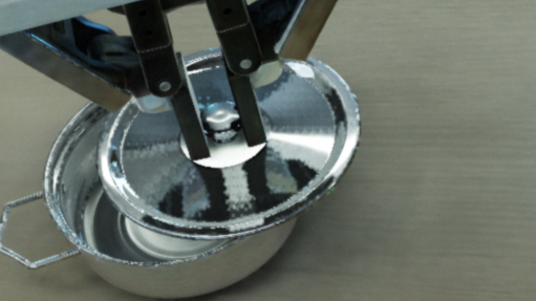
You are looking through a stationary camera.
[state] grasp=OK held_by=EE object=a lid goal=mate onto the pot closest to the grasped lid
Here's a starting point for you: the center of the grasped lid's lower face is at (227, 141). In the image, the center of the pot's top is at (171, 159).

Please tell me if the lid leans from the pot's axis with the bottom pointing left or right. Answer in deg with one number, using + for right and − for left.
-1.1
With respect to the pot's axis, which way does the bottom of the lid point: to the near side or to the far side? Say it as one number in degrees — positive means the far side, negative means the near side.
-1.2
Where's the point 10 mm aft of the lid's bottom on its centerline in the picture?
(222, 122)
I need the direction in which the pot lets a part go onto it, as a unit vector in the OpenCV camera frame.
[0.27, 0.66, 0.70]
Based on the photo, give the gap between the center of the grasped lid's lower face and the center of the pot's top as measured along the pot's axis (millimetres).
1.8
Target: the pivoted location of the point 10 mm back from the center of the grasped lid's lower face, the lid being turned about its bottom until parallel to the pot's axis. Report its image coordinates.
(221, 122)
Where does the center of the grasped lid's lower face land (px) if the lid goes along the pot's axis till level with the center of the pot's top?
(227, 144)
